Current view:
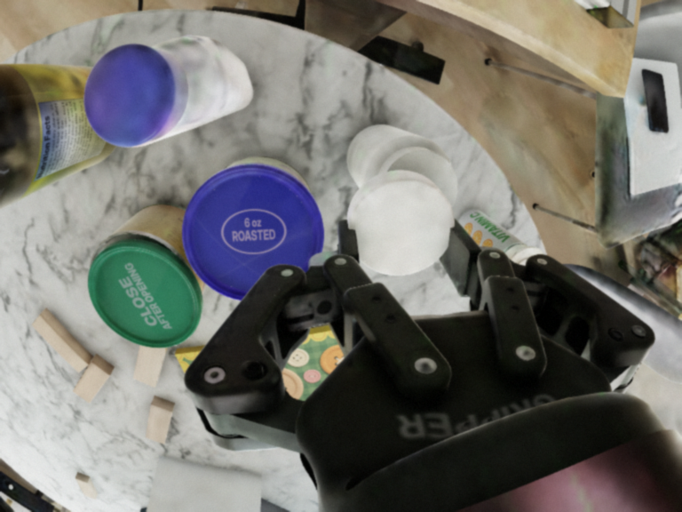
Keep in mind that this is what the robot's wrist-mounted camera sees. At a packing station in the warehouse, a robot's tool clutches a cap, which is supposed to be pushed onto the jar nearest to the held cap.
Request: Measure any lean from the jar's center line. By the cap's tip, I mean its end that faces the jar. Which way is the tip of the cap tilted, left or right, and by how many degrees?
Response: Right, 4 degrees
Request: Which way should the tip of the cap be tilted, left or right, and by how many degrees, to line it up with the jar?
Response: Left, 4 degrees
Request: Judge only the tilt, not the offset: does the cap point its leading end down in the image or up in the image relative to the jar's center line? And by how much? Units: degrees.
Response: Up, 4°
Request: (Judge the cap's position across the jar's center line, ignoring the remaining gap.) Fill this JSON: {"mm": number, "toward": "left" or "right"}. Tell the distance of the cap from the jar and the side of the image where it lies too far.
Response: {"mm": 15.0, "toward": "left"}
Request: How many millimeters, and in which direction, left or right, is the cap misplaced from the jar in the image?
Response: 15.0 mm, left
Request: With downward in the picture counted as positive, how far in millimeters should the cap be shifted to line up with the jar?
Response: -9.9 mm
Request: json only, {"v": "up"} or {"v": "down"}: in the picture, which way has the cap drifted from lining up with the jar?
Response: {"v": "down"}
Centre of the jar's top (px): (420, 190)
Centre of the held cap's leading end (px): (397, 218)
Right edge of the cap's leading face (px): (445, 218)
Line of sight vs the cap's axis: 25°
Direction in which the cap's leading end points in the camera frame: [-0.04, -0.48, 0.87]
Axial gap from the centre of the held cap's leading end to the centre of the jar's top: 1.28 cm
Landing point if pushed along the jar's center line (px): (391, 209)
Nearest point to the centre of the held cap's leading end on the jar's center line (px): (429, 197)
